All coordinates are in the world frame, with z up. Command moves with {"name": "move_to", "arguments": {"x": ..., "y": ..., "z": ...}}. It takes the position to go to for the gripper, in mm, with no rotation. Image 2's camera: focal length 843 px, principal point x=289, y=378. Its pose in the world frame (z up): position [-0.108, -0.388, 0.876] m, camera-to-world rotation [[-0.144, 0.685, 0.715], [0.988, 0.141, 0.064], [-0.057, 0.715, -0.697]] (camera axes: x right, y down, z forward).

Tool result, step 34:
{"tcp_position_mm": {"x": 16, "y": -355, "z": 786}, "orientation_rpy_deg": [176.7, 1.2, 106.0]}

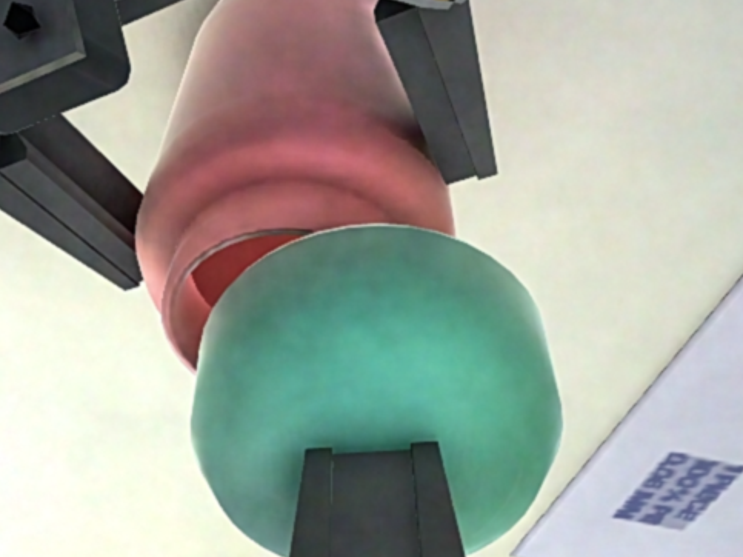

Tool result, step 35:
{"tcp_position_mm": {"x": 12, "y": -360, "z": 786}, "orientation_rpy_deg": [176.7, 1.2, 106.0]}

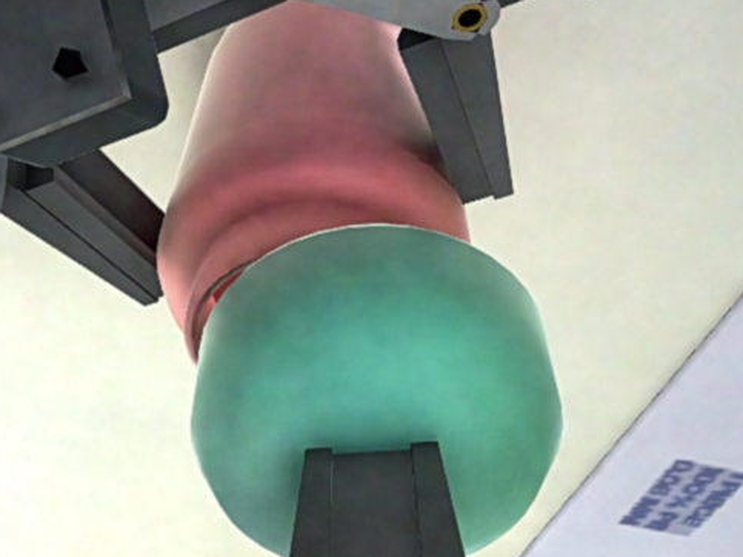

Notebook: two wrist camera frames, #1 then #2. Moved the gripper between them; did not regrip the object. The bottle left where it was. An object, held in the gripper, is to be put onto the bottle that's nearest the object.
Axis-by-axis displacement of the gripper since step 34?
{"x": -4, "y": -5, "z": 0}

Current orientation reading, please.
[176.7, 1.2, 106.0]

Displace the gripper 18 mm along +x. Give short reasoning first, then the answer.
Now at {"x": 12, "y": -360, "z": 786}
Move by {"x": 18, "y": 0, "z": 0}
x: 12 + 18 = 30
y: -360 + 0 = -360
z: 786 + 0 = 786
Answer: {"name": "move_to", "arguments": {"x": 30, "y": -360, "z": 786}}
